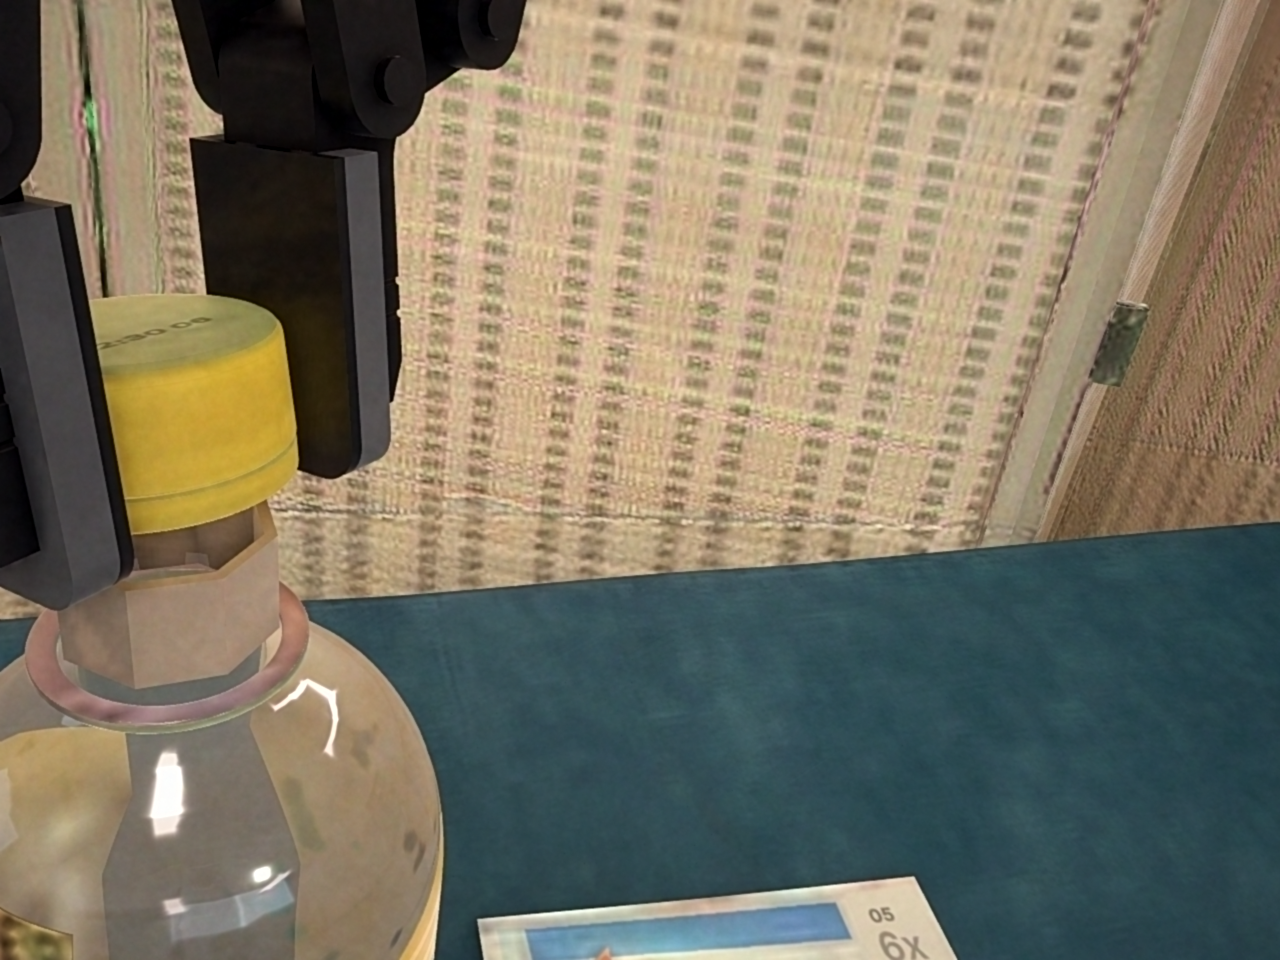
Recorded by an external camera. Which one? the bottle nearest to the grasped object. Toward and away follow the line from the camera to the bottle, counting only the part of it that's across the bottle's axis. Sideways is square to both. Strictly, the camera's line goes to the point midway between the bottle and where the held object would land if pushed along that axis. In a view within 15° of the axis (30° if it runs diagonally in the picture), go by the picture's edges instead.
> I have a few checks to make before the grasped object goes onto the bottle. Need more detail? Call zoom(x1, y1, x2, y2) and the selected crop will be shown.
zoom(0, 220, 470, 690)
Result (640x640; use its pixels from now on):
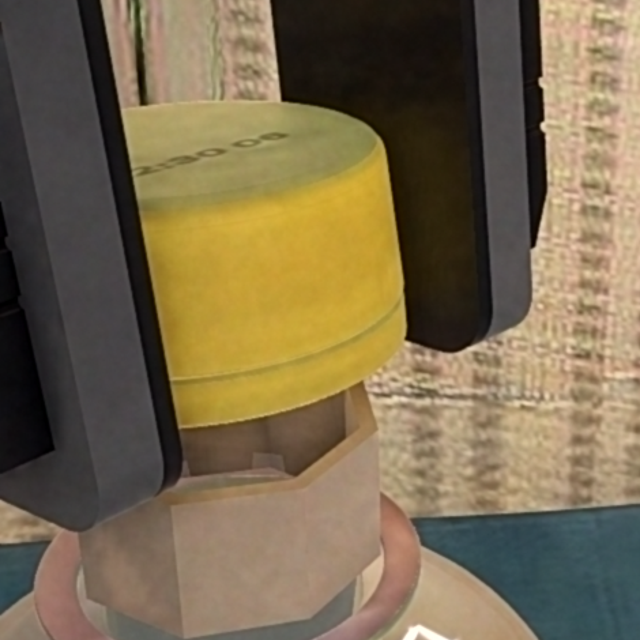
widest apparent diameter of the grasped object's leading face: 400 px
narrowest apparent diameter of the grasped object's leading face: 140 px
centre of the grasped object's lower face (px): (216, 348)

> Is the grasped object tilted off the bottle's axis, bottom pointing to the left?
no

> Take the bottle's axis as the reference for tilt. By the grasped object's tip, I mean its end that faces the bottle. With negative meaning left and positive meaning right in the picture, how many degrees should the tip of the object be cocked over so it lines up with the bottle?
-4°
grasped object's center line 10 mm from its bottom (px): (197, 233)

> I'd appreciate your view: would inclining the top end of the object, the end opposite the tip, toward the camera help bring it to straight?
Yes

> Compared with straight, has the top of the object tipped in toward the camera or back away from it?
It has tipped 9 degrees back away from the camera.
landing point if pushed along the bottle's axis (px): (220, 401)
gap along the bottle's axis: 5.2 mm
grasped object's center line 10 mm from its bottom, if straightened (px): (208, 240)
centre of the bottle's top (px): (223, 414)
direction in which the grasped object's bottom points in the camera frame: [-0.02, 0.91, 0.40]
